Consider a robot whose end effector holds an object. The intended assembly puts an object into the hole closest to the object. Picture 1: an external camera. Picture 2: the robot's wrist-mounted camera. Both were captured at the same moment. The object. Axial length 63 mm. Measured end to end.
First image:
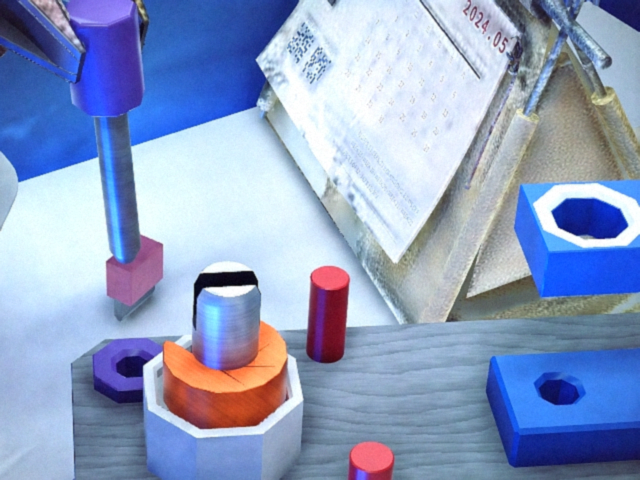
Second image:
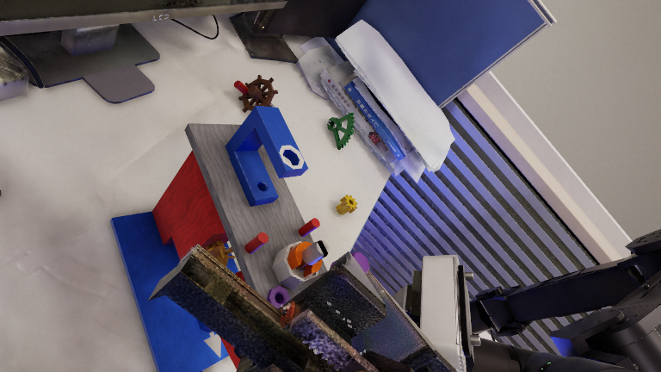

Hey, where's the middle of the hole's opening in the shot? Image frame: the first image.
[132, 363]
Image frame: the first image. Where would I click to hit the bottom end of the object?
[126, 258]
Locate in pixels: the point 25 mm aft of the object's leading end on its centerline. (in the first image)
[116, 165]
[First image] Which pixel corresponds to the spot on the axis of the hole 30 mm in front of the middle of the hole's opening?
[130, 257]
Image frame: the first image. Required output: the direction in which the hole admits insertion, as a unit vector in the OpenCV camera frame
[-0.05, 0.80, 0.59]
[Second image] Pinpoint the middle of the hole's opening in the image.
[280, 297]
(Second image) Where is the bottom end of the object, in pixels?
[298, 289]
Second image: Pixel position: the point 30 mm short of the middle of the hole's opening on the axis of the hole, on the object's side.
[302, 285]
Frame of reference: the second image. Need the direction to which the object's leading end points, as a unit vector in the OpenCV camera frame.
[-0.66, 0.43, 0.62]
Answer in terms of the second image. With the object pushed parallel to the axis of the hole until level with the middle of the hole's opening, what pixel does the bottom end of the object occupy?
[278, 300]
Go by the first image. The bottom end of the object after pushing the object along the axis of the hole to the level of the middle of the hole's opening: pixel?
[128, 356]
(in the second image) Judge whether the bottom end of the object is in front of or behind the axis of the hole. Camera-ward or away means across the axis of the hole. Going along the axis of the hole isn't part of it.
In front
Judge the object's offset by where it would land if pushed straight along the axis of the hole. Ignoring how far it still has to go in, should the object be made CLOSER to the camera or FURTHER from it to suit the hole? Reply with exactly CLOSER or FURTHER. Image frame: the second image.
FURTHER
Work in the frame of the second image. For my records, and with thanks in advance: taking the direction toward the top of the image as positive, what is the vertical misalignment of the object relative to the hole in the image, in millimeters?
-1 mm
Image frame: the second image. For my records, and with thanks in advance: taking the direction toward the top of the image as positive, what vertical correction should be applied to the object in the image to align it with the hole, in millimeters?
+1 mm
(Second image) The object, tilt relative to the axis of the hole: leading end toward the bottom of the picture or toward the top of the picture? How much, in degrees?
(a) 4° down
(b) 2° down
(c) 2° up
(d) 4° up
d
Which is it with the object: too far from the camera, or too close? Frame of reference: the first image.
Too far from the camera, 2 mm.
